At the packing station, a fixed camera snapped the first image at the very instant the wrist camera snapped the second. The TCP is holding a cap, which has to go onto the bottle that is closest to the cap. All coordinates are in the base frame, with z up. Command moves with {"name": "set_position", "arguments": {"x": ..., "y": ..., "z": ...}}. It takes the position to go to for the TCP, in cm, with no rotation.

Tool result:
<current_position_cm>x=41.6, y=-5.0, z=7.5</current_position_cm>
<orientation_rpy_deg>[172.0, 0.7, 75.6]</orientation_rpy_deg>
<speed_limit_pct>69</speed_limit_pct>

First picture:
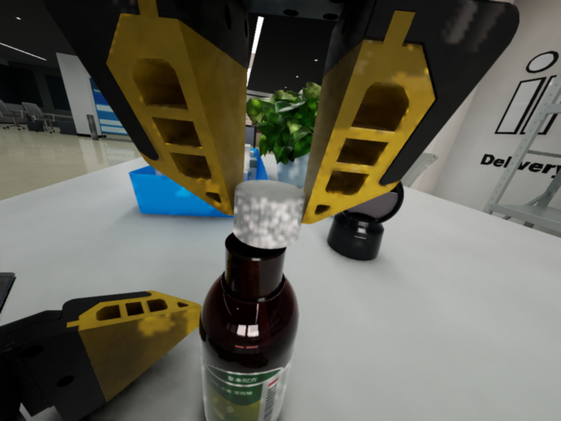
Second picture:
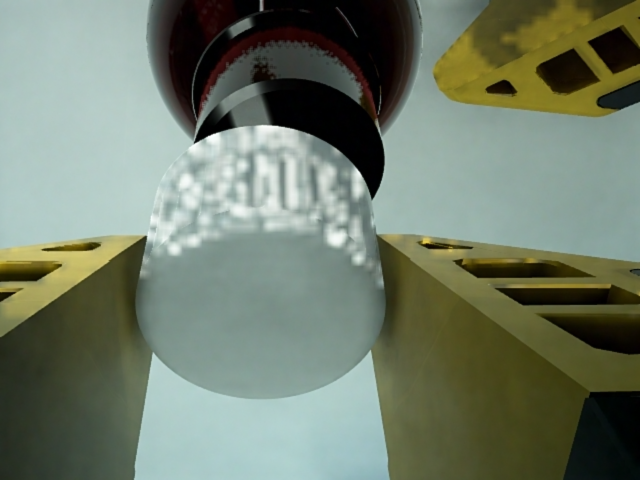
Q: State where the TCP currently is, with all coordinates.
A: x=41.6, y=-5.0, z=7.5
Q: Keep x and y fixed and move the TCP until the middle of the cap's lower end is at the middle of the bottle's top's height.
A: {"name": "set_position", "arguments": {"x": 41.6, "y": -5.0, "z": 7.3}}
